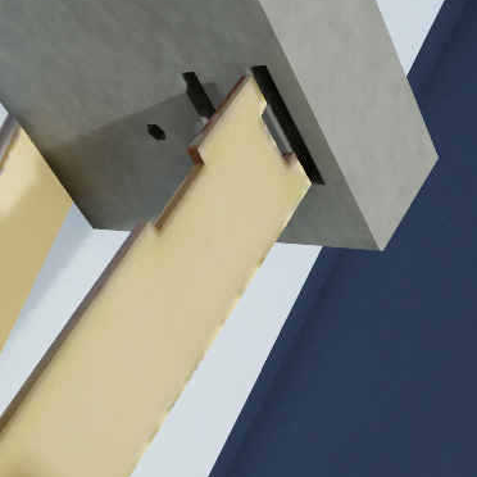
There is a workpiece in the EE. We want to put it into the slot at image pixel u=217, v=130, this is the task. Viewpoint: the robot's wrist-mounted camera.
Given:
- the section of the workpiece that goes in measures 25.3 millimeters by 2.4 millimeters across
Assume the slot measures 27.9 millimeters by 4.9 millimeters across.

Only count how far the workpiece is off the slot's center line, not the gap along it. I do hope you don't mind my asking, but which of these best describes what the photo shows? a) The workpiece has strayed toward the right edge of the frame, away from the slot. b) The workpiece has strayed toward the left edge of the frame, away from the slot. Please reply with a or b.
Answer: a
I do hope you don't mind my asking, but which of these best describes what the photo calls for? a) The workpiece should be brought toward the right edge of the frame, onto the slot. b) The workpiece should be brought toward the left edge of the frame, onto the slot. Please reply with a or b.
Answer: b
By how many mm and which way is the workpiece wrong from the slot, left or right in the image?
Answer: 9 mm right
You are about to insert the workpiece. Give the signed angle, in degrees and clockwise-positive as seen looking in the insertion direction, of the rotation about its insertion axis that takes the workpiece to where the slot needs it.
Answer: +2°
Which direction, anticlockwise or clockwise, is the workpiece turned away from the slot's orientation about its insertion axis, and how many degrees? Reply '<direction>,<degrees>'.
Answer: anticlockwise,2
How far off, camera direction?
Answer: 16 mm too close to the camera.
